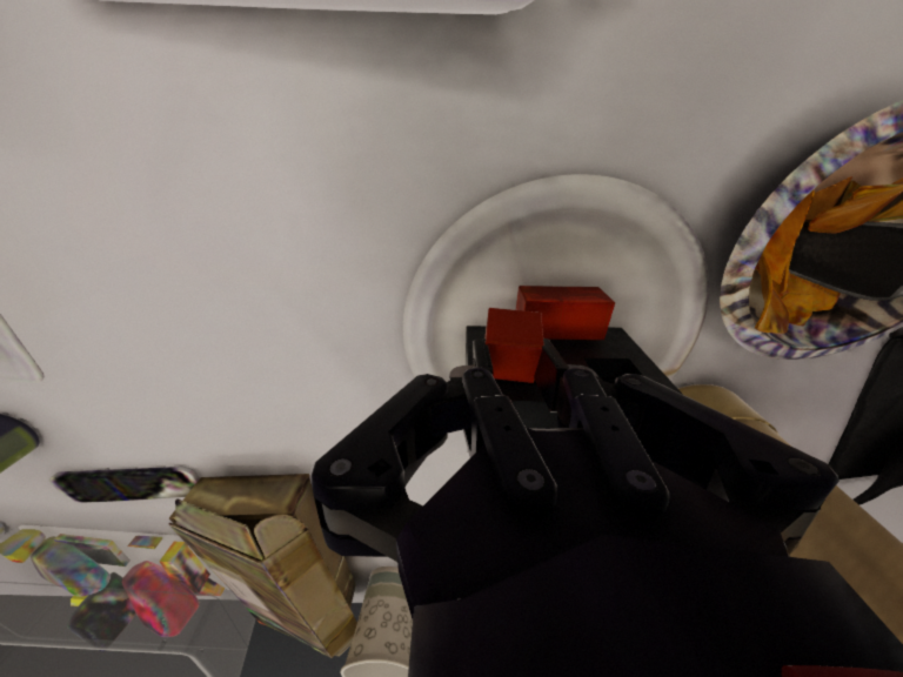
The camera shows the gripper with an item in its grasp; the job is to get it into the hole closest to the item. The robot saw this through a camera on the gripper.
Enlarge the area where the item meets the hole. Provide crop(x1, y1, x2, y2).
crop(420, 290, 570, 440)
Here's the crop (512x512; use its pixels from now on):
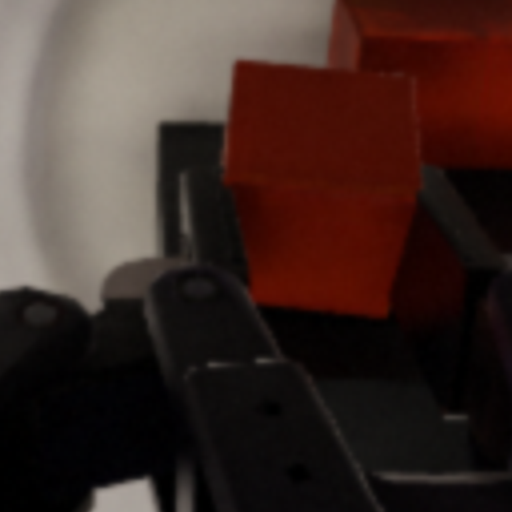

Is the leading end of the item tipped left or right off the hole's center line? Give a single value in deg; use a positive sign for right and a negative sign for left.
-4

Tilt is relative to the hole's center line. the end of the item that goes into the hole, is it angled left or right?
left

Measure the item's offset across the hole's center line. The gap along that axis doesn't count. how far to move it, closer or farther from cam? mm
farther, 8.9 mm

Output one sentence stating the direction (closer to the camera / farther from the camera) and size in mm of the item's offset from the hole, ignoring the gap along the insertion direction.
The item is 8.9 mm closer to the camera.

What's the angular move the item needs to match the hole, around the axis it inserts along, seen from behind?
7 degrees counterclockwise

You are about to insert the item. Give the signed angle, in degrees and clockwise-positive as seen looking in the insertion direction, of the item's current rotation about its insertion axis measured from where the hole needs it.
+7°

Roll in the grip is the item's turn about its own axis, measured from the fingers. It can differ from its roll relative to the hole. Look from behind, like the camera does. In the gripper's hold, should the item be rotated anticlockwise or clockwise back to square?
It should be rotated anticlockwise by 7 degrees.

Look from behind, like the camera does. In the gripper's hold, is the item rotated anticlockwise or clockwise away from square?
It's rotated clockwise by 7 degrees.

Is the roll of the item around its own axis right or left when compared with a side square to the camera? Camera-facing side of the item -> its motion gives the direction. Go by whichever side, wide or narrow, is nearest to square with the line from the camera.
right

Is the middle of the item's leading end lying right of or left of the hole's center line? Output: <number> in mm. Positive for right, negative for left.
-7.2

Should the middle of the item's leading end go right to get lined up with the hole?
yes

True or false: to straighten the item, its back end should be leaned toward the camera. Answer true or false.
false

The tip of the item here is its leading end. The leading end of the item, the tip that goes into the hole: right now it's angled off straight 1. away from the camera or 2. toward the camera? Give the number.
1
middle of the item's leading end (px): (299, 244)
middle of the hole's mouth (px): (337, 274)
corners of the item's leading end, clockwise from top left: (220, 177), (381, 193), (387, 320), (209, 300)
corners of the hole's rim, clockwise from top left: (248, 228), (402, 230), (438, 326), (263, 323)
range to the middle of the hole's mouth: 20.3 cm
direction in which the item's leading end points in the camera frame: [0.00, 0.69, 0.72]
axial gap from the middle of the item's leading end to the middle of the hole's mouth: 11.4 mm
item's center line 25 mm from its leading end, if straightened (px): (313, 115)
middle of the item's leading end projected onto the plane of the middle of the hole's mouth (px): (293, 297)
